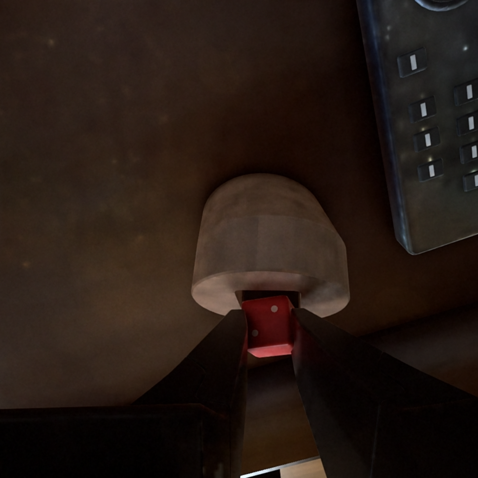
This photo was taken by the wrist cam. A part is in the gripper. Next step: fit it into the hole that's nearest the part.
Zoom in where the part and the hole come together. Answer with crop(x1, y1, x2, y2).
crop(210, 250, 350, 390)
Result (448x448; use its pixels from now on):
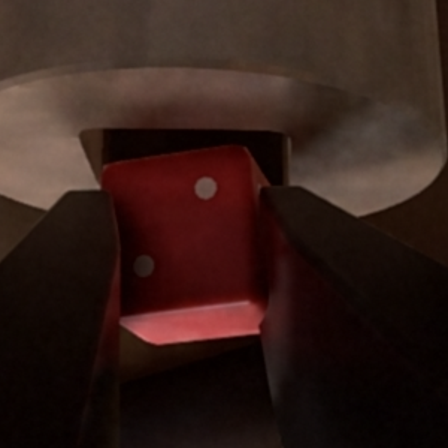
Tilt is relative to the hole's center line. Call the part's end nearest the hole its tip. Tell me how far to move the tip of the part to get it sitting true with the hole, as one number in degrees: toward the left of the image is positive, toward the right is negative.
-6°
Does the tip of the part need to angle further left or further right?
Further right
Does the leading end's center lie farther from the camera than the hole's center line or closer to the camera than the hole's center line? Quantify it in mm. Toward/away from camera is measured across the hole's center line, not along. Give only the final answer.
0 mm
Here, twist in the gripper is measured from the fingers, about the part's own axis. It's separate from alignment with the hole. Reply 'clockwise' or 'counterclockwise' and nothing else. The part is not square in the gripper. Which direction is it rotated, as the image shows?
counterclockwise
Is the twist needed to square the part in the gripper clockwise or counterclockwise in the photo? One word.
clockwise
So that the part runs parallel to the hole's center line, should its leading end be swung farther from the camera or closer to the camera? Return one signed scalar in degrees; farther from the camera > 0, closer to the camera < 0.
-1
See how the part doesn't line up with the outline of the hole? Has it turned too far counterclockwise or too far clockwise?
counterclockwise
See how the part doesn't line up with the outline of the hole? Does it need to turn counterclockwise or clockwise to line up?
clockwise
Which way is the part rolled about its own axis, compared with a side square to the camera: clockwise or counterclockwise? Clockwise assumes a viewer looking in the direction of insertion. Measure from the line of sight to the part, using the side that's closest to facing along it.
counterclockwise
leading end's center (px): (188, 172)
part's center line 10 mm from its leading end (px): (197, 279)
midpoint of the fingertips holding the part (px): (167, 245)
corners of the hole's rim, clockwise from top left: (73, 127), (291, 130), (289, 196), (101, 192)
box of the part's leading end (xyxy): [93, 136, 275, 203]
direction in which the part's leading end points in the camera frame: [-0.04, -0.87, 0.48]
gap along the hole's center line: 1 mm
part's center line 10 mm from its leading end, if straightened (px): (185, 279)
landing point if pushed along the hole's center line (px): (188, 162)
